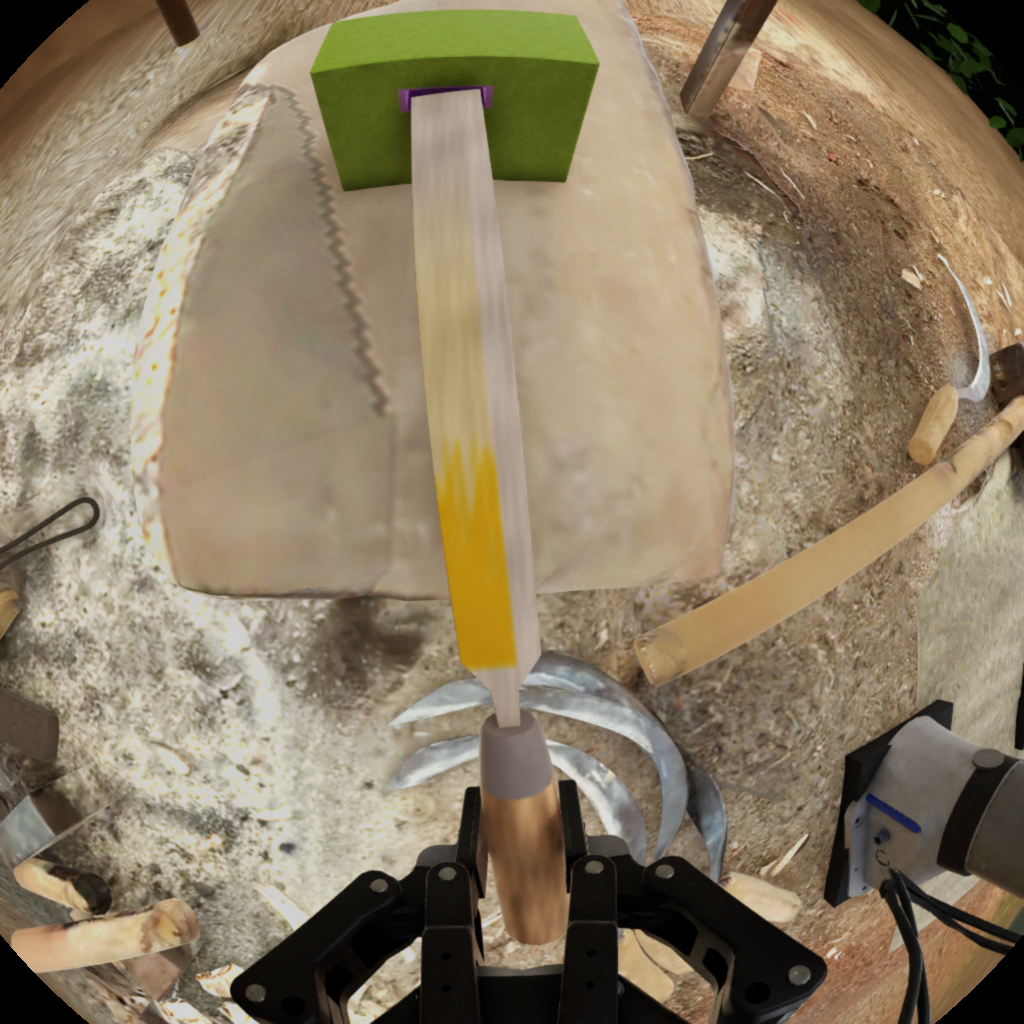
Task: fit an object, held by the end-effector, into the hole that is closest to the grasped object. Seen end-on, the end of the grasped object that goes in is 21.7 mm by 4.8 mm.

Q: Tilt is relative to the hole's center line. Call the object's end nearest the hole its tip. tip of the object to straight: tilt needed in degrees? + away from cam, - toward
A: +13°

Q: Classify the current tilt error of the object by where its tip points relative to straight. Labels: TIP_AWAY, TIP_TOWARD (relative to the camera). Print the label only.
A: TIP_TOWARD

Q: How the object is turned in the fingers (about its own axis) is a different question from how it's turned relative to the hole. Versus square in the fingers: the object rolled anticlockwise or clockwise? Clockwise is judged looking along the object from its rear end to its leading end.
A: Clockwise

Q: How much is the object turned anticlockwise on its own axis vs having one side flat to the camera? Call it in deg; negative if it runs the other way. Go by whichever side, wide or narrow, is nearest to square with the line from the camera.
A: +3

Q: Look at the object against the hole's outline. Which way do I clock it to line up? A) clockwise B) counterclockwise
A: A

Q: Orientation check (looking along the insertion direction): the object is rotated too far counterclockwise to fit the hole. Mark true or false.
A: True

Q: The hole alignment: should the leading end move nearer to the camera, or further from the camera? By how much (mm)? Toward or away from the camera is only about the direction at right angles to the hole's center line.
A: 4.1 mm further

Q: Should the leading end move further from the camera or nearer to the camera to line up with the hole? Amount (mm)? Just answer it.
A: 4.1 mm further

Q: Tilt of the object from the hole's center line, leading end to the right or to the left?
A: Left

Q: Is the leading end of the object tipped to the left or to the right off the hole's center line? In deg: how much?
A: 2° left

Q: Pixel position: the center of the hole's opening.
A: [445, 98]

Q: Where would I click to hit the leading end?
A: [446, 96]

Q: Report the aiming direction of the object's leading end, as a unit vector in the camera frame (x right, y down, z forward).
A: [-0.10, -0.99, -0.14]

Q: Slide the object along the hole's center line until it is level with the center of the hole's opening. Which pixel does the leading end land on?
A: [446, 88]
